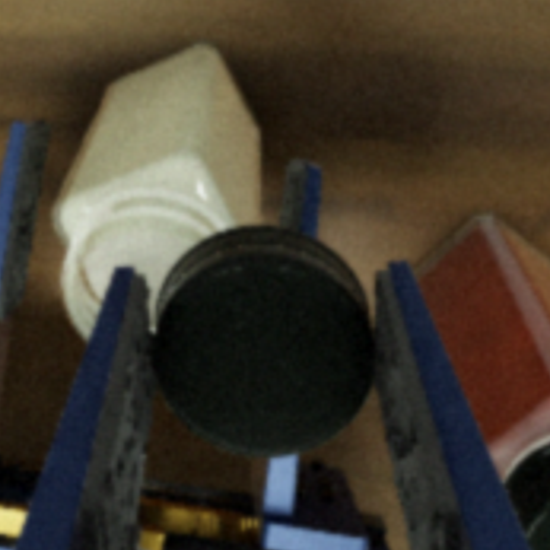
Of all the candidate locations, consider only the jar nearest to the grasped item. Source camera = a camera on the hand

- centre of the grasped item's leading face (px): [261, 323]
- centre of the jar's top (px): [146, 300]
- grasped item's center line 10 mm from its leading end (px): [262, 353]
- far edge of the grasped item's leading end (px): [251, 418]
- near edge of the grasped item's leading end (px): [272, 223]
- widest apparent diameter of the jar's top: 170 px
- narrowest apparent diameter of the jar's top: 142 px
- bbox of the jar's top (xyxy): [62, 225, 231, 370]
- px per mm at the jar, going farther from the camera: 4.0
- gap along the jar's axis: 10.5 mm
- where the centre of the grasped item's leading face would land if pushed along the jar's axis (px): [260, 290]
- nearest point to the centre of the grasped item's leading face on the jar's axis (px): [139, 333]
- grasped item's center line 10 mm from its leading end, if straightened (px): [262, 359]
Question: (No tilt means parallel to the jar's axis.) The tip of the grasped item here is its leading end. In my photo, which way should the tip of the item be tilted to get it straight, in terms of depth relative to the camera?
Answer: Toward the camera
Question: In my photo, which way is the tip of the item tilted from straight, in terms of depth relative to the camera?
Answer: Away from the camera
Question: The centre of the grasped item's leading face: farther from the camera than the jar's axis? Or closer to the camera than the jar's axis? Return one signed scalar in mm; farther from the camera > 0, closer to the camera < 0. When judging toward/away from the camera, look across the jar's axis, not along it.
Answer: -5.4
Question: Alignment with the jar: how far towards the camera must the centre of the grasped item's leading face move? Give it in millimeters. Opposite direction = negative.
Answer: -5.4
